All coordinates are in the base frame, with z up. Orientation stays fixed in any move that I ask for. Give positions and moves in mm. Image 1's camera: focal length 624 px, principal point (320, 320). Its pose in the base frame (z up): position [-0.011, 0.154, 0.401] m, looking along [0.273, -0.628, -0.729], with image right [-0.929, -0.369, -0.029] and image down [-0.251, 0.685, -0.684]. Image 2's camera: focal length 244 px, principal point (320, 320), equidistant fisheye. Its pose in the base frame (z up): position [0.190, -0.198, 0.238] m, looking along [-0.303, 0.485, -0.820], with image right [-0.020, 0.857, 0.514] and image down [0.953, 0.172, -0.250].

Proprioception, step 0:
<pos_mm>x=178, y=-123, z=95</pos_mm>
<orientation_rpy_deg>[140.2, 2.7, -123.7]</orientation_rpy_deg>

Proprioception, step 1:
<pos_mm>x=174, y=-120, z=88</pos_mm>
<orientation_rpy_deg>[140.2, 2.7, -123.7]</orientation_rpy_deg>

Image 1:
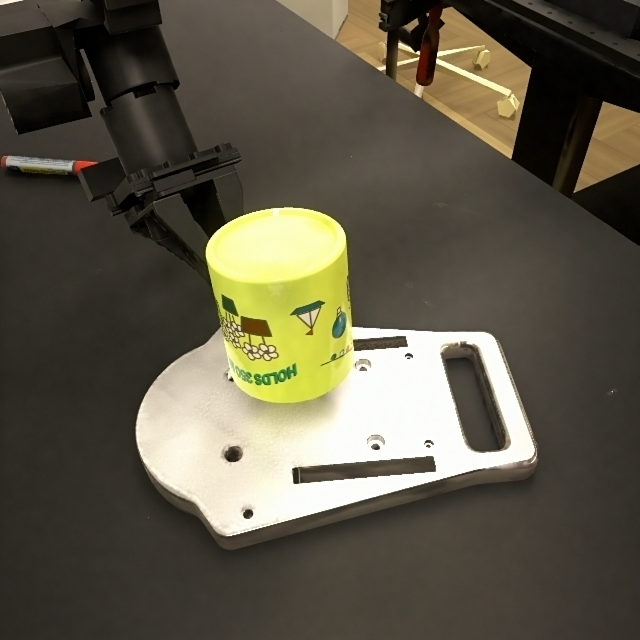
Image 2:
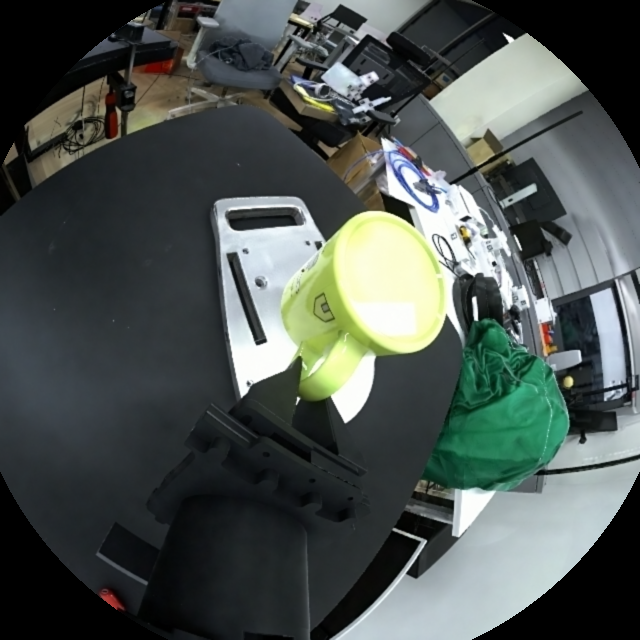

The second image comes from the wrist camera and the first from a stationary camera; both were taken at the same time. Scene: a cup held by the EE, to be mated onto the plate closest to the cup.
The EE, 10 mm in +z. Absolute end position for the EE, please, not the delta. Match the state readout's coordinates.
x=174, y=-120, z=98
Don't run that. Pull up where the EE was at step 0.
x=178, y=-123, z=95
